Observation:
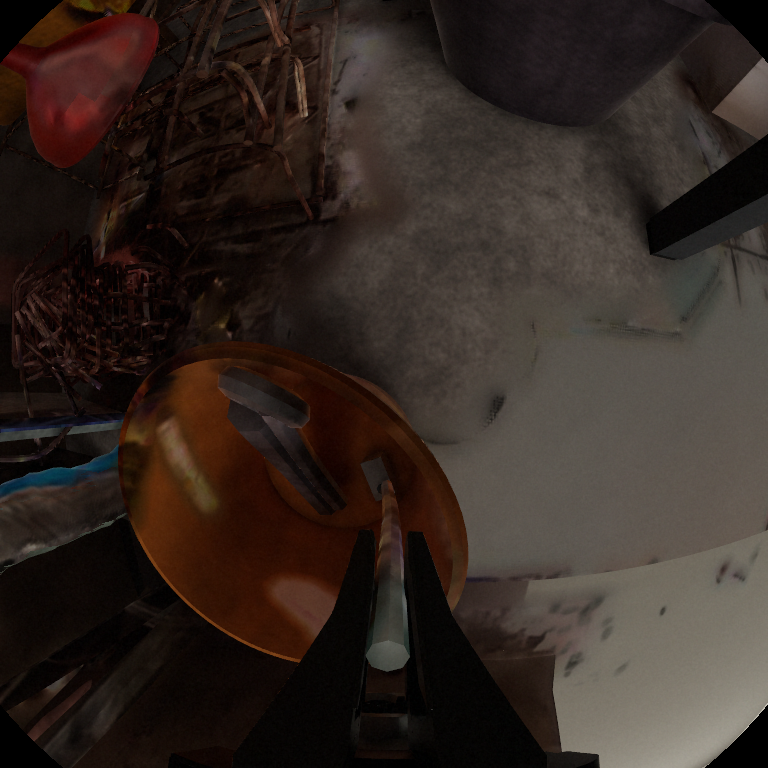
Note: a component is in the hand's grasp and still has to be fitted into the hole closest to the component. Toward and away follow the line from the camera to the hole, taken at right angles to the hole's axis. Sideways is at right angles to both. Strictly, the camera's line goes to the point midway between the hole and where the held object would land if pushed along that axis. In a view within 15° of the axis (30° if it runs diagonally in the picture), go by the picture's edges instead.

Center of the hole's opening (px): (383, 489)
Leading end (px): (386, 485)
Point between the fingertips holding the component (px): (390, 538)
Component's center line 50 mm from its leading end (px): (386, 496)
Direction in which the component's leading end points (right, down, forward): [0.01, 0.12, 0.99]
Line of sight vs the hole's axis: 22°
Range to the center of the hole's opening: 32.0 cm
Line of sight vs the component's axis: 10°
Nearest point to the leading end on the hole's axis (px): (382, 490)
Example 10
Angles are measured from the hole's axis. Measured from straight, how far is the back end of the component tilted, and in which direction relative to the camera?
11°, toward the camera
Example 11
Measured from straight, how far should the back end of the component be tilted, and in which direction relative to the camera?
11°, away from the camera
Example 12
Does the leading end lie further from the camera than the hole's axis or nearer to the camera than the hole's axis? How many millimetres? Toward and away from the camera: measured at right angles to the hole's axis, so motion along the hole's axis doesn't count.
Nearer, 6.2 mm
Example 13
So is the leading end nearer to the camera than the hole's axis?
Yes
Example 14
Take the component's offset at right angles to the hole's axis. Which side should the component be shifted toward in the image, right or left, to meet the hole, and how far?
Left, 2.0 mm
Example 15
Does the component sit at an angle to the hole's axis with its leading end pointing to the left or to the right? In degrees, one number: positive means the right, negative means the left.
-4
